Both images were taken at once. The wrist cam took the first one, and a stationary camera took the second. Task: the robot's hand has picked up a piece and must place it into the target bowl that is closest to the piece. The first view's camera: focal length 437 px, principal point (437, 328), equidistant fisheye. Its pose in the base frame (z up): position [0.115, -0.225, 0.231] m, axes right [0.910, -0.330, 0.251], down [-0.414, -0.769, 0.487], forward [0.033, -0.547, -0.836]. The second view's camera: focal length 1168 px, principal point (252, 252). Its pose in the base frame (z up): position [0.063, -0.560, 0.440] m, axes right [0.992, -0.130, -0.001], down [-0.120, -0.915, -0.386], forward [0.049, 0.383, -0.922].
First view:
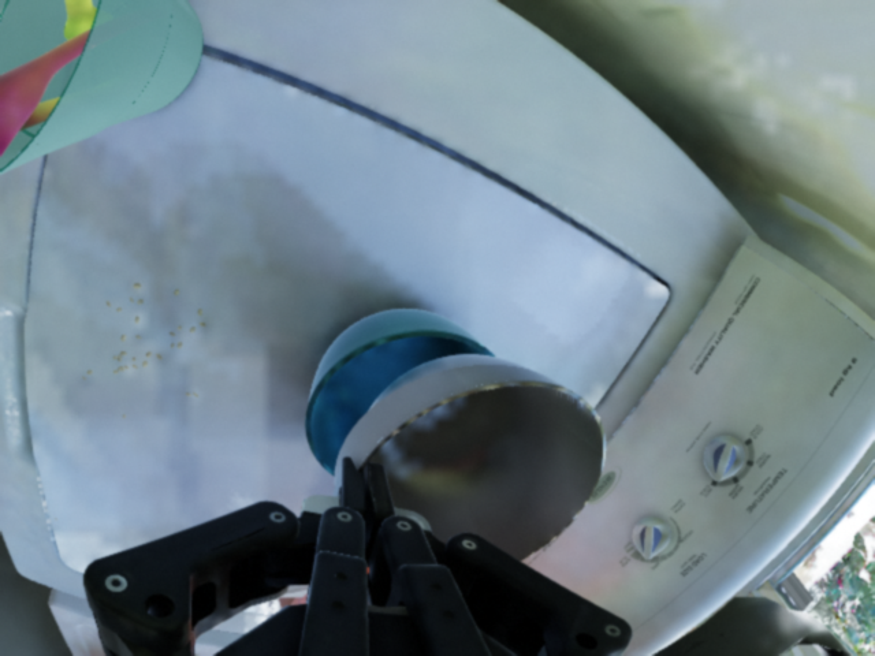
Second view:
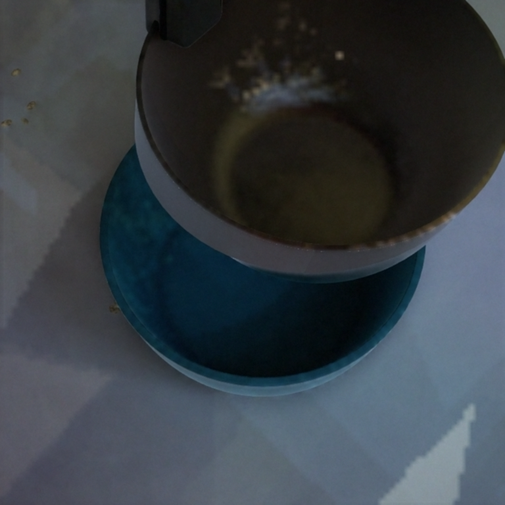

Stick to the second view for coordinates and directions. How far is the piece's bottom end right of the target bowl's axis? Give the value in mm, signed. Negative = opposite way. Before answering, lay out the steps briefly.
Leading end at (308, 186), target bowl at (262, 228)
Gap along the axis ≈ 15.0 mm
Pushed straight in, it lands at (306, 204)
Its miss has a component of 42.0 px right
Scale that way ≈ 2.76 px/mm
Offset = 42.0 / 2.76 = 15.2 mm
=> 15.2

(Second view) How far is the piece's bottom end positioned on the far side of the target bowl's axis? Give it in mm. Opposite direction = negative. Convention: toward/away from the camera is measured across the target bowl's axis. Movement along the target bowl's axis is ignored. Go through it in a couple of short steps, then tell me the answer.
The second view: leading end at (308, 186), target bowl at (262, 228)
The first view: leading end at (443, 420), target bowl at (412, 423)
Let g be the gap along the axis, d the offset away from the second view's camera, and s the offset to the right in the second view
s ≈ 15.2 mm
In the second view it looks 15.0 mm out along the axis: 0.41 g + 0.91 d - 0.04 s = 15.0
In the first view it looks 3.2 mm out along the axis: 0.69 g - 0.72 d + 0.03 s = 3.2
Solving: g = 14.9 mm, d = 10.4 mm
=> 10.4

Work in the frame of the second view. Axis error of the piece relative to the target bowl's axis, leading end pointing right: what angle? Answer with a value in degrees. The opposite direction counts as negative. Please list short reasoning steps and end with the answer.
Leading end at (308, 186)
50 mm back along its center line: (322, 103)
If it were straight, that would be at (315, 115)
The difference has a component of 6.4 px right
At about 3.2 px/mm, that's 6.4 / 3.2 = 2.0 mm
Its back end leans asin(2.0 / 50) = 2° that way, so its leading end points left
=> -2

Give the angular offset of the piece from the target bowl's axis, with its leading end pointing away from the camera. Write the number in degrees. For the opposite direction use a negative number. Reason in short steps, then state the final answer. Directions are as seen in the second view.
If it were straight, the piece would be seen about 26° from end-on
It's seen about 32° from end-on
Its back end leans 32 - 26 = 6° away from the camera, so its leading end points toward the camera
=> -6
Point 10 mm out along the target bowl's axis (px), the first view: (416, 436)
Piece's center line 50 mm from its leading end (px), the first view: (477, 486)
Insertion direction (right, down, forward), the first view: [-0.25, -0.49, 0.84]
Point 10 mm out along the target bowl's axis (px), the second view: (263, 216)
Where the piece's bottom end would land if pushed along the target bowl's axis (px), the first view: (436, 402)
